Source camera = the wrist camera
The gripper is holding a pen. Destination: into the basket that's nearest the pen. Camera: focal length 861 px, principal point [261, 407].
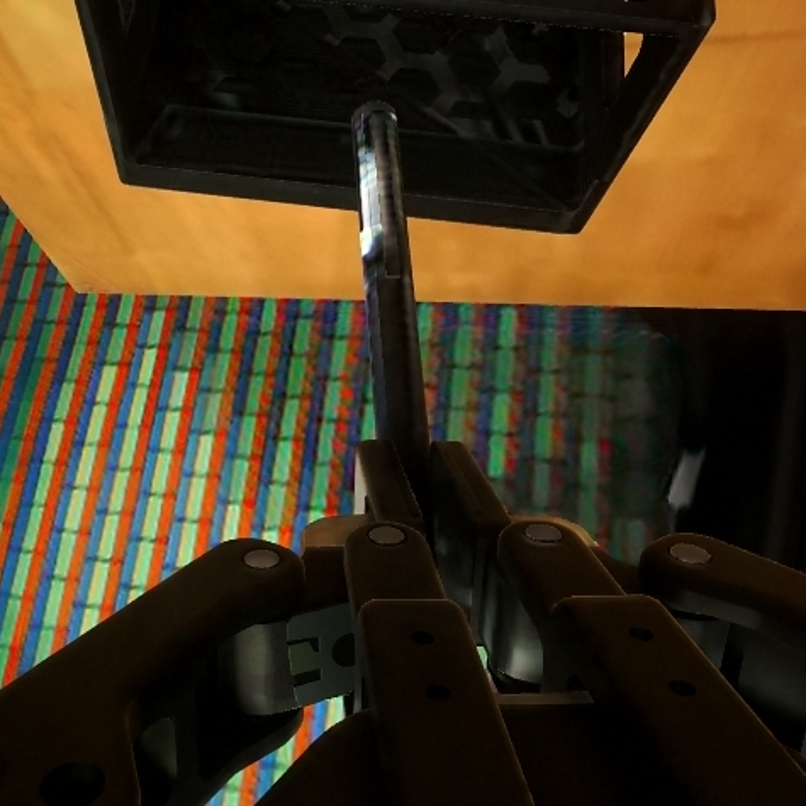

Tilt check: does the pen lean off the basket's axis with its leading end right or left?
Left

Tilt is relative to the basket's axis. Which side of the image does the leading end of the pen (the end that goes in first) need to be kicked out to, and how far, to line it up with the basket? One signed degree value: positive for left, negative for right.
-8.7°

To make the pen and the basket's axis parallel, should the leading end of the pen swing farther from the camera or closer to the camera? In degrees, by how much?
3.1° closer

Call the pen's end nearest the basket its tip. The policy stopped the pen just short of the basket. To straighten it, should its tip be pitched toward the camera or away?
Its tip should be pitched toward the camera.
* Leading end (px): [373, 113]
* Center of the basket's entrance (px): [360, 109]
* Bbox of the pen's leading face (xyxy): [351, 97, 395, 128]
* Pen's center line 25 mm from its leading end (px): [380, 198]
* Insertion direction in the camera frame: [0.13, -0.93, 0.35]
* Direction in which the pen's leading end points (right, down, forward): [-0.02, -0.91, 0.41]
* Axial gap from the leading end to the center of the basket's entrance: 1.1 mm
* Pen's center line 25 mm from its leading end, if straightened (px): [363, 201]
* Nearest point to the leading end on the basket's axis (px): [360, 113]
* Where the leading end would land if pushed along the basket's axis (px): [373, 109]
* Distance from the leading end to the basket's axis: 3.2 mm
